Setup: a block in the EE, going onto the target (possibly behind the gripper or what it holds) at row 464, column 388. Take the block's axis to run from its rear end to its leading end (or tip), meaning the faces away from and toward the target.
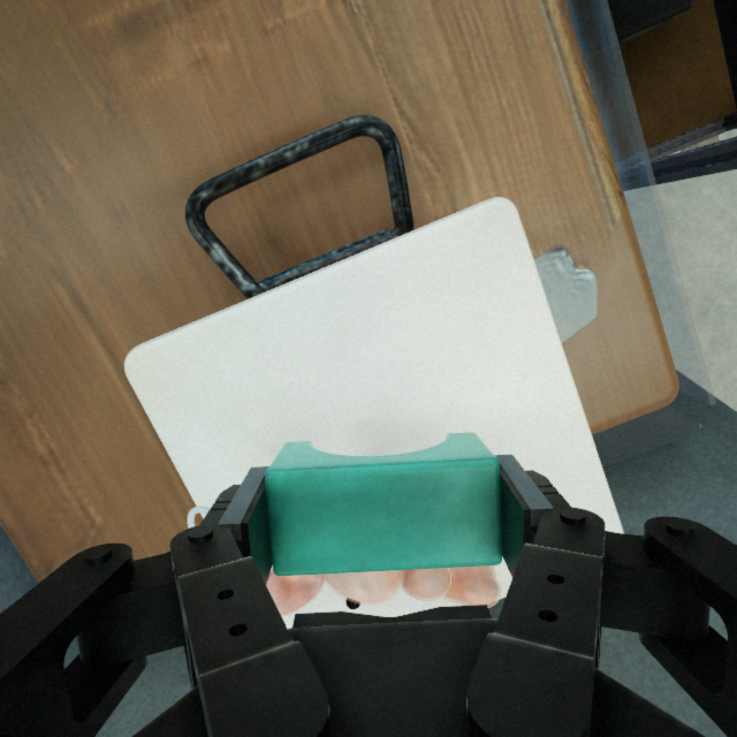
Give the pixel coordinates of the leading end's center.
(381, 481)
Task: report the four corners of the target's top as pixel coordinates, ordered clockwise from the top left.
(113, 357), (511, 188), (634, 560), (290, 683)
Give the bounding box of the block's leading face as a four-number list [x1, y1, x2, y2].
[282, 430, 479, 530]
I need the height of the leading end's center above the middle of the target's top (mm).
32.0 mm
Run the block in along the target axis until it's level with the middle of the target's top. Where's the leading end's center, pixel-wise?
(378, 443)
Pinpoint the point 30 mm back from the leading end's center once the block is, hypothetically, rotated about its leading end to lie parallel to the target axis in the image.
(385, 532)
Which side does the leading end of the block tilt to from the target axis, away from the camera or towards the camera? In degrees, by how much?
away, 7 deg
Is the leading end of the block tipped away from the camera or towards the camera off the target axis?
away
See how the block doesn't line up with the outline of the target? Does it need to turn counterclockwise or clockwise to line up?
counterclockwise
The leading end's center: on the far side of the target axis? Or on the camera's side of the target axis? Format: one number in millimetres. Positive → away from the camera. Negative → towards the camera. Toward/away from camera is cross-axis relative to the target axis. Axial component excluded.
-8.9
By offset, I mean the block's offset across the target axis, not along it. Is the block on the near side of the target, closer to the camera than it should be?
Yes
